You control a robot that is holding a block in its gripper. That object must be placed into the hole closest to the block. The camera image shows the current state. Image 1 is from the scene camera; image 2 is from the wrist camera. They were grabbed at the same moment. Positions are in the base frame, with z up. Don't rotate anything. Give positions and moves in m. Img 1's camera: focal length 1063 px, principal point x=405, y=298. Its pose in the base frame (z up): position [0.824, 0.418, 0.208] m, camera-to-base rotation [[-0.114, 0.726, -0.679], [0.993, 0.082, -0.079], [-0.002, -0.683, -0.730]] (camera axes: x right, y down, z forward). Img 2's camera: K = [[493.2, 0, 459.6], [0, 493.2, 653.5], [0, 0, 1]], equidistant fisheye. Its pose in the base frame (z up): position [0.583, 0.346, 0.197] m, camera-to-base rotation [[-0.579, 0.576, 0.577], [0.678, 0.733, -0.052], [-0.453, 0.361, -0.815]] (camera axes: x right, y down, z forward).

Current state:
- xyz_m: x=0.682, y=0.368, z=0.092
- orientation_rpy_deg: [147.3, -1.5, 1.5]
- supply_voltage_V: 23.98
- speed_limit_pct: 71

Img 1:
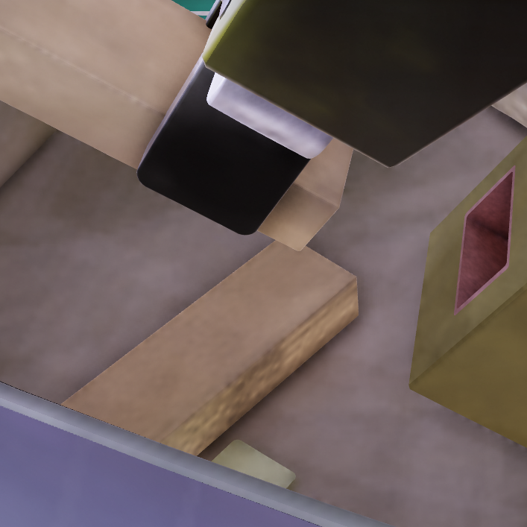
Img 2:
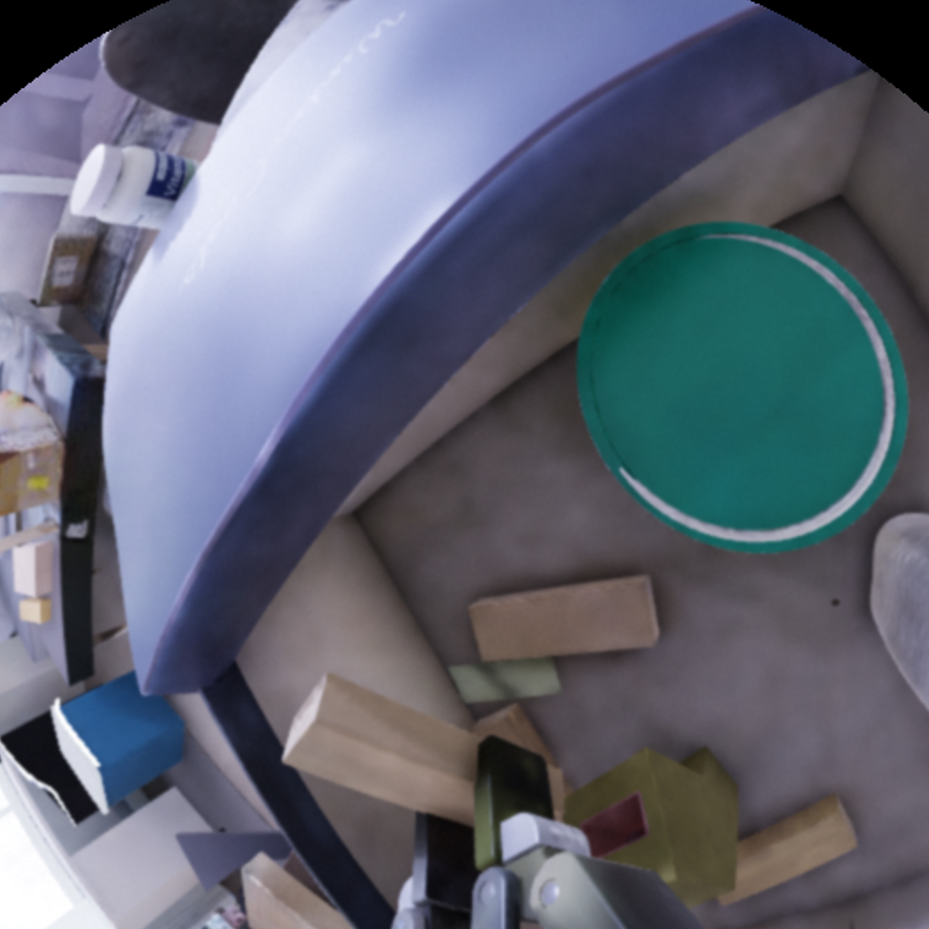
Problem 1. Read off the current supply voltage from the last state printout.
23.98 V
